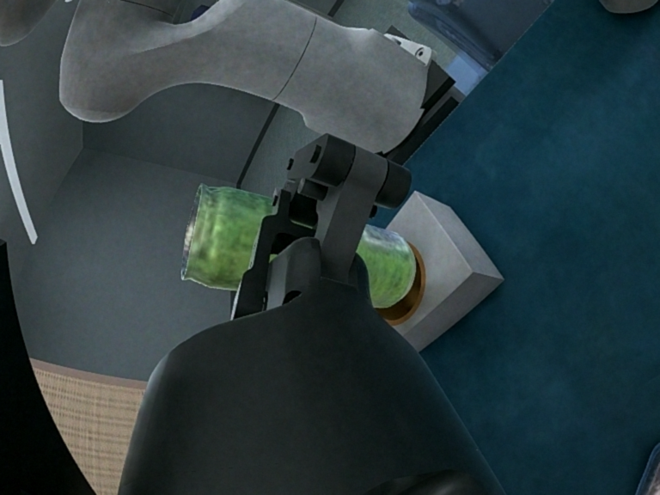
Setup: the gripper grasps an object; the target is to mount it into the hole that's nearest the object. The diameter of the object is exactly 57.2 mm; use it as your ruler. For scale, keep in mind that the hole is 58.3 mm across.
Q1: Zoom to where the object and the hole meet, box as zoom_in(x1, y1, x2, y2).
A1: zoom_in(130, 95, 530, 495)
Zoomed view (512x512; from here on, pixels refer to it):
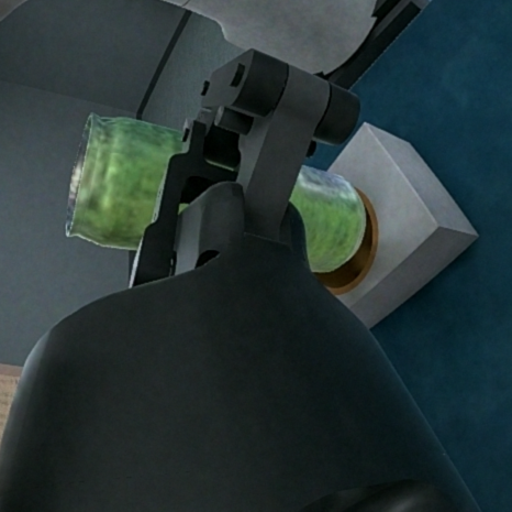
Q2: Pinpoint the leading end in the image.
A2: (336, 225)
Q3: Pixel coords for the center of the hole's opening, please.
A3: (336, 239)
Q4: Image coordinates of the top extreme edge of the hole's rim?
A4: (344, 191)
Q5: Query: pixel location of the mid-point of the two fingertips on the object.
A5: (185, 190)
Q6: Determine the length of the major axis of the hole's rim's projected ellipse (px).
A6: 97 px
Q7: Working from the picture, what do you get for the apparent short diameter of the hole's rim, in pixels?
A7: 66 px
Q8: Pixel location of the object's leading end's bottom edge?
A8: (328, 265)
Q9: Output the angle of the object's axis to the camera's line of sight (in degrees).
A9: 46°
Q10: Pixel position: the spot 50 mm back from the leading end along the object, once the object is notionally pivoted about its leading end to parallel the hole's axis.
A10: (266, 211)
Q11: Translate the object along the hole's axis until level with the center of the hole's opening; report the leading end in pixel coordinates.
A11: (339, 225)
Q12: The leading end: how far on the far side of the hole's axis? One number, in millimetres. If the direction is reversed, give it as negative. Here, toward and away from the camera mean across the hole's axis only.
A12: 0
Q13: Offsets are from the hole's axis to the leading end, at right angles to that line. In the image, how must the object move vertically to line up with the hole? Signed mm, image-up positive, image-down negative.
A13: -9 mm
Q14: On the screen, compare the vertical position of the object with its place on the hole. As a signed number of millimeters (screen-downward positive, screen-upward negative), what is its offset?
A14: -9 mm
